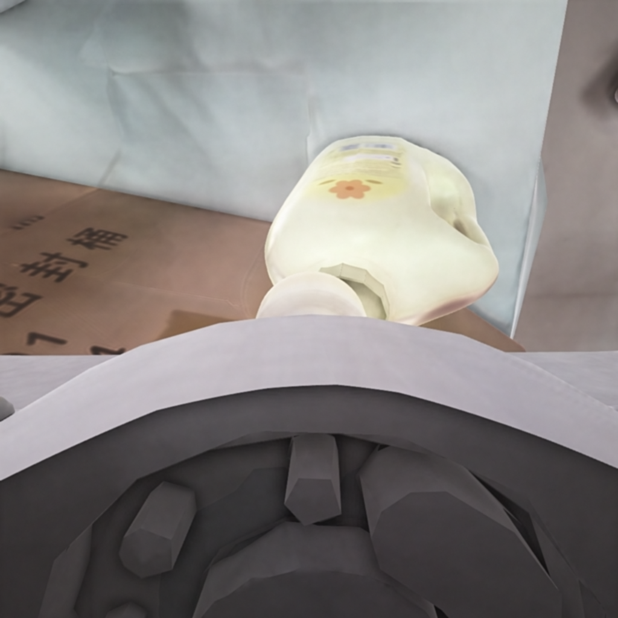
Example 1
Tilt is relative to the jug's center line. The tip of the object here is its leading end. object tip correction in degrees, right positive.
6

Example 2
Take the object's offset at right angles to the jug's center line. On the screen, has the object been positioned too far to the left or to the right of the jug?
It has been positioned too far to the left.

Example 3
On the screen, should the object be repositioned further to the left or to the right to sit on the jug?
It should be repositioned further to the right.

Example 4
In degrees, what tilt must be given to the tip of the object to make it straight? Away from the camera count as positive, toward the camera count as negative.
-21°

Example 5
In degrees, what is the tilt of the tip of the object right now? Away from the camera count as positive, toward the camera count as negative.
+21°

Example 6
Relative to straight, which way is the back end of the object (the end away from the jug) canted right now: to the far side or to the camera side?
Camera side
